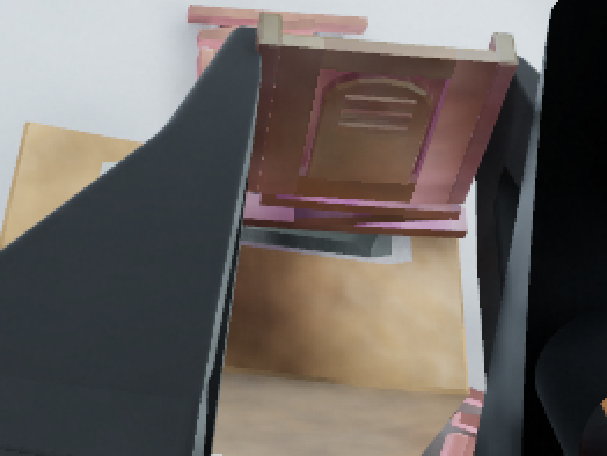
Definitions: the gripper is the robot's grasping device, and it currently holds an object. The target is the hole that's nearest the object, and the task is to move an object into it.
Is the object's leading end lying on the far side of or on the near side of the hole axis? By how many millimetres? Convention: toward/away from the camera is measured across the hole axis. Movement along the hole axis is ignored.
2.6 mm to the far side

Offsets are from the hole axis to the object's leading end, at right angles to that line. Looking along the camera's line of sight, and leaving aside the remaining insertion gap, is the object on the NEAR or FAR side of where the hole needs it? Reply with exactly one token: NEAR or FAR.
FAR

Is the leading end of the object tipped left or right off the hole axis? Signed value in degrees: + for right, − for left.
+5

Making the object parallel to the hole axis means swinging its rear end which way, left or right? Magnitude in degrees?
5° right

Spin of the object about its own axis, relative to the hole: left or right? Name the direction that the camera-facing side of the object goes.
right

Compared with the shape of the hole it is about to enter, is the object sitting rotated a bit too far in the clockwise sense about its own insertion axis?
No

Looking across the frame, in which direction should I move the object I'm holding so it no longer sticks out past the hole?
To the left.

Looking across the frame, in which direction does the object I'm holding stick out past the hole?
To the right.

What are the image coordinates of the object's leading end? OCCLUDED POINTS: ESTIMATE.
(342, 220)

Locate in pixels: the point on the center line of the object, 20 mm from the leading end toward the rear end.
(366, 128)

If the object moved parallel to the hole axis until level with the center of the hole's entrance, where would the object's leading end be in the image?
(339, 228)

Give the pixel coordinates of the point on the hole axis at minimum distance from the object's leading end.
(258, 206)

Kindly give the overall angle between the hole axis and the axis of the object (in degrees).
5
